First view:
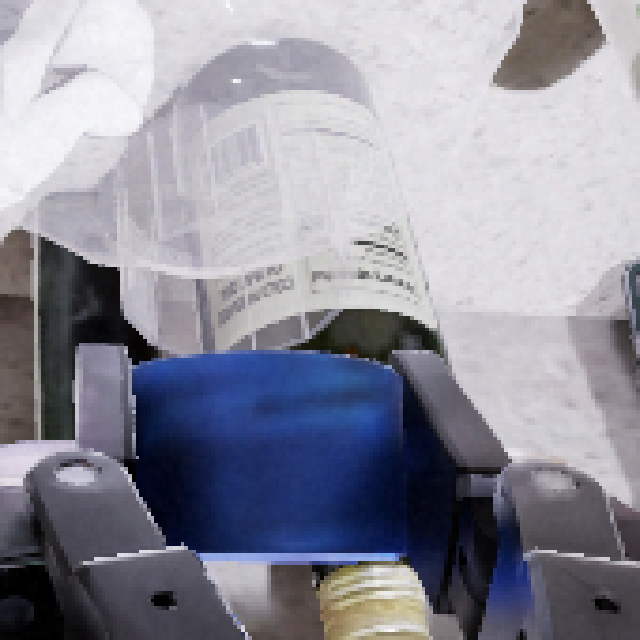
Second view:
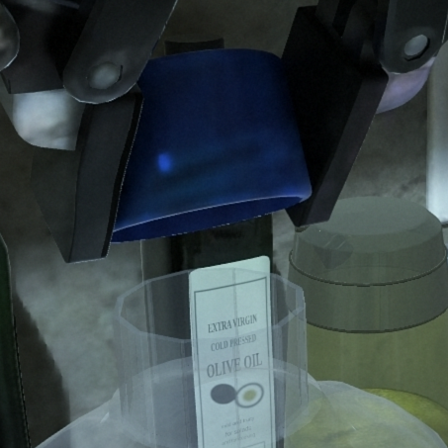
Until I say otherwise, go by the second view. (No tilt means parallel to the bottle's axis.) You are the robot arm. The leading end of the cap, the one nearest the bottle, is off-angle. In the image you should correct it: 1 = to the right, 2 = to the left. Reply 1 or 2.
2
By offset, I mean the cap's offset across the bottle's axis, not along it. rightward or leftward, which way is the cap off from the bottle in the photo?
leftward
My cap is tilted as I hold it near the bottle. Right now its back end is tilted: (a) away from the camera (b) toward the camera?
a
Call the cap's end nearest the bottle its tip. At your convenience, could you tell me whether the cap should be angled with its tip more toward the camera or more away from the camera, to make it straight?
Away
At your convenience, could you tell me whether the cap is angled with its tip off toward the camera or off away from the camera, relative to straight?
Toward
